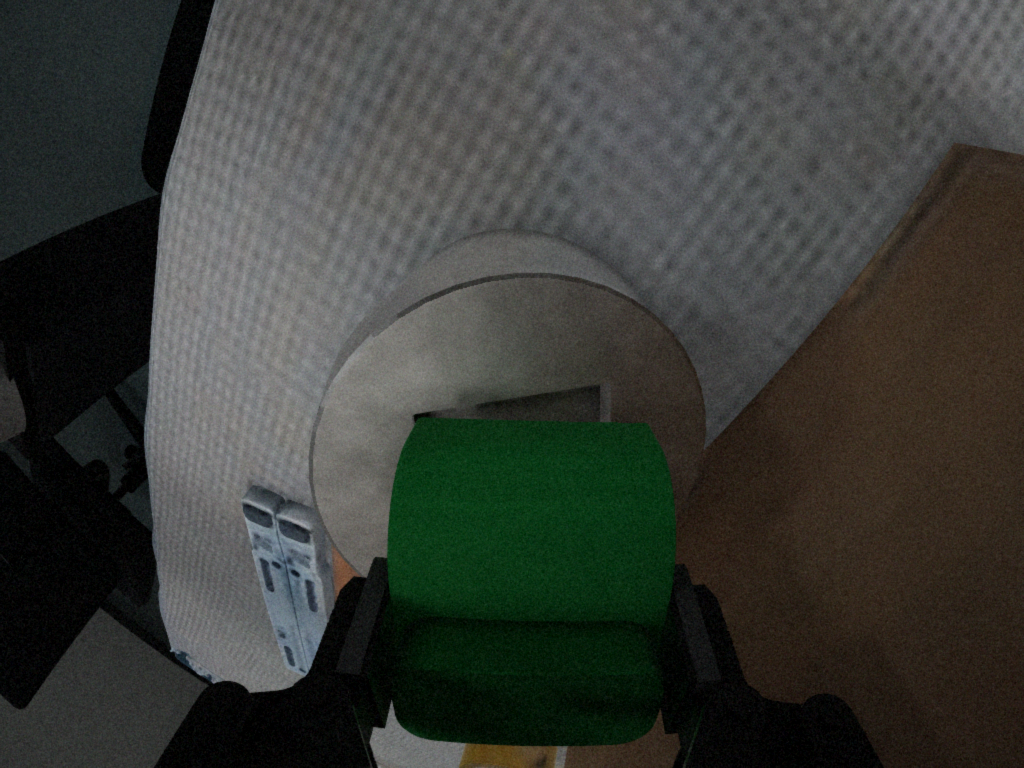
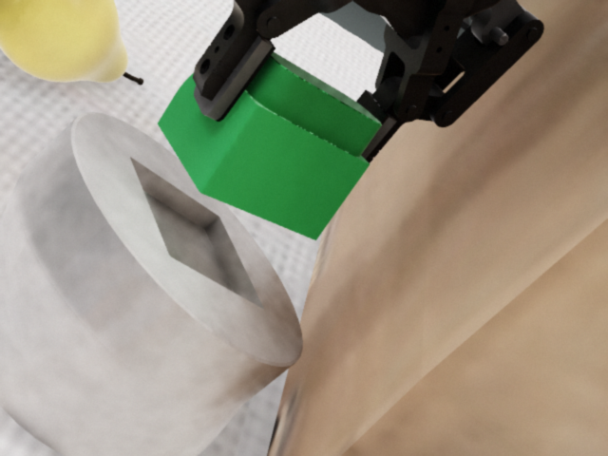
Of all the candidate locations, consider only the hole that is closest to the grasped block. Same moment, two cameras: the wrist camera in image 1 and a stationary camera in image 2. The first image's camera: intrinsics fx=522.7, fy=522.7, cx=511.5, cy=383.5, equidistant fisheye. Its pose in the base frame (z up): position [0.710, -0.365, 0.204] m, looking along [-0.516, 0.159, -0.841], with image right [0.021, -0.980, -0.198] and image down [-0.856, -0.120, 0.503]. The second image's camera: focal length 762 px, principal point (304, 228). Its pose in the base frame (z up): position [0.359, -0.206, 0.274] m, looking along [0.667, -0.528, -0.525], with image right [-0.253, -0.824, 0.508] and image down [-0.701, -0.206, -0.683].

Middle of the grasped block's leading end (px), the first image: (530, 521)
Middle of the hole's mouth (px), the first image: (521, 481)
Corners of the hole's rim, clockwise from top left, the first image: (411, 414), (610, 382), (607, 532), (442, 565)
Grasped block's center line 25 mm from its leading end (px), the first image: (529, 574)
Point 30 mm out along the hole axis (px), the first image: (542, 539)
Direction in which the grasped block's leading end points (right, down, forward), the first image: [0.03, -0.29, 0.96]
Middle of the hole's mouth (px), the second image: (197, 233)
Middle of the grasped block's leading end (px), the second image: (235, 181)
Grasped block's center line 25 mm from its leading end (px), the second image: (267, 133)
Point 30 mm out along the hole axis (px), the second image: (248, 189)
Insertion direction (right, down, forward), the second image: [-0.75, 0.63, 0.20]
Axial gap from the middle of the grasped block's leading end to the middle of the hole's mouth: 28.0 mm
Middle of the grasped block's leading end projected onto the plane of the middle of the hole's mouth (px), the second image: (189, 221)
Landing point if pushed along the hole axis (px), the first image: (511, 468)

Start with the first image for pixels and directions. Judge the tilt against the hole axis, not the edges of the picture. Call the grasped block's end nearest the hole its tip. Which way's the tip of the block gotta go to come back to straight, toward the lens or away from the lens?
Toward

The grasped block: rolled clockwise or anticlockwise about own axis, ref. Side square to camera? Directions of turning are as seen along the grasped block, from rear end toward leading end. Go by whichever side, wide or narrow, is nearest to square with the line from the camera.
Clockwise

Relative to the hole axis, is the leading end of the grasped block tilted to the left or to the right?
Right

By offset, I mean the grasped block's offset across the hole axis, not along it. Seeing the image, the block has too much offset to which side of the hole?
The left

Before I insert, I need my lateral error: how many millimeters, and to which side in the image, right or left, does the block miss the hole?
1.6 mm, left

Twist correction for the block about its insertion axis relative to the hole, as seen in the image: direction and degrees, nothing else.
counterclockwise 6°

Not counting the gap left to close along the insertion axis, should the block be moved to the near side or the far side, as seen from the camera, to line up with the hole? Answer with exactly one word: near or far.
far

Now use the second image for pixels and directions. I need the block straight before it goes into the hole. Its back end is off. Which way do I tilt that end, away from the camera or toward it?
Away from the camera.

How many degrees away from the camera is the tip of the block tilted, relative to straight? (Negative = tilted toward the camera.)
3°

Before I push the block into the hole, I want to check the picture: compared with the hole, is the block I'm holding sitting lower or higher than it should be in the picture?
higher
